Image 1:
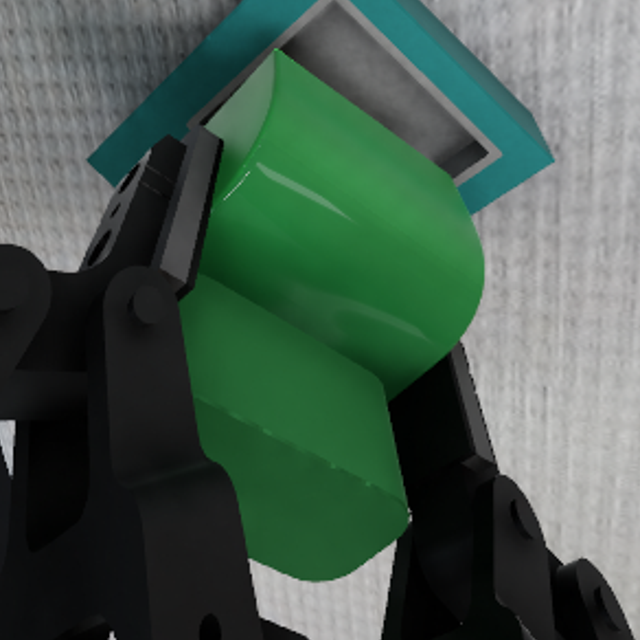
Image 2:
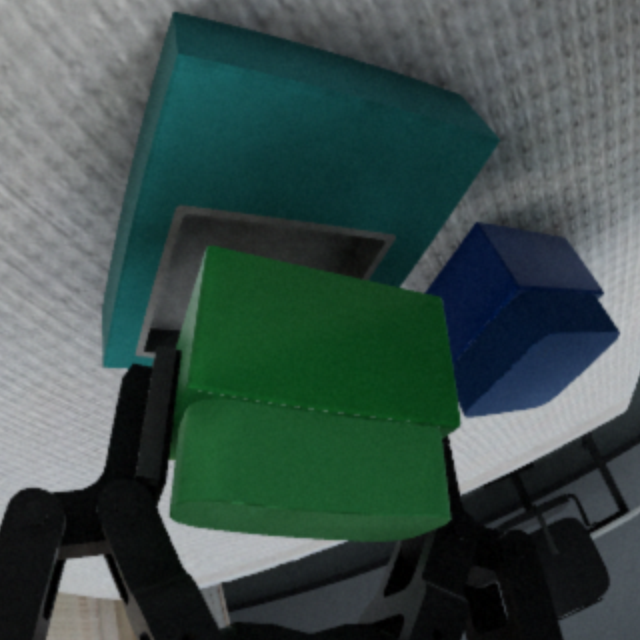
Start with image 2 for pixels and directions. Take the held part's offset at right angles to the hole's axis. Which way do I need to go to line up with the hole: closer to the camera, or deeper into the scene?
Deeper into the scene.
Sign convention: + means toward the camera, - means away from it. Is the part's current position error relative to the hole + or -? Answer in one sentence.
The error is +.
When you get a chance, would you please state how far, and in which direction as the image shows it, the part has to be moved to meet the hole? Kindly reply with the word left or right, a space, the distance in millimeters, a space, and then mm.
left 7.5 mm
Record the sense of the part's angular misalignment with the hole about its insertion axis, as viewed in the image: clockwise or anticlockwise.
anticlockwise
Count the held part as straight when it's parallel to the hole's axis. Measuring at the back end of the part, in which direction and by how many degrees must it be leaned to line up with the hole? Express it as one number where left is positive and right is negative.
-14°
